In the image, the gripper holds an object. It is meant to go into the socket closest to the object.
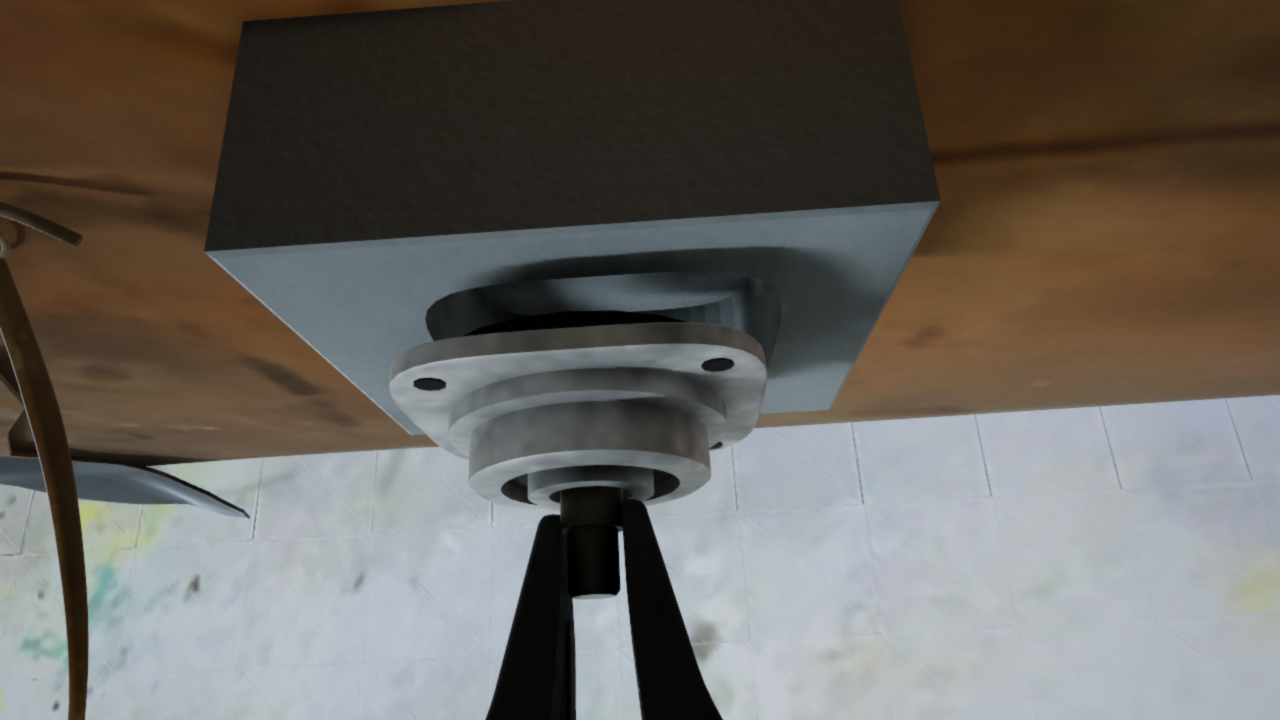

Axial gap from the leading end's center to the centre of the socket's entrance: 7.5 mm
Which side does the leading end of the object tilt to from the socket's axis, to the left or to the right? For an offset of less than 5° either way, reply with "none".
none
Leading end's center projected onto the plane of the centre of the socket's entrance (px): (586, 336)
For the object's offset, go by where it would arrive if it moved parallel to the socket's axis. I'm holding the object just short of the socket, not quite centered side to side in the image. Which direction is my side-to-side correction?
Rightward.
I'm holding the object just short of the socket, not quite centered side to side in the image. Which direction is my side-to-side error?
Leftward.
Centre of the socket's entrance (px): (611, 351)
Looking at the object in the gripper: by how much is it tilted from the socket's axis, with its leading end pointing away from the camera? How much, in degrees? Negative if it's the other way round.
1
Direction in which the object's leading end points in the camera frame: [-0.05, -0.93, 0.38]
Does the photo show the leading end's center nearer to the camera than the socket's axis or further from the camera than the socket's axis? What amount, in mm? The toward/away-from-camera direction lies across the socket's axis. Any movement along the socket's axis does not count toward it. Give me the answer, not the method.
7.4 mm nearer
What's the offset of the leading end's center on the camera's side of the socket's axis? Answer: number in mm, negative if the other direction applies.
7.4
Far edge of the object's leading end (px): (591, 424)
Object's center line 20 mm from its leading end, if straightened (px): (590, 495)
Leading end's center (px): (587, 377)
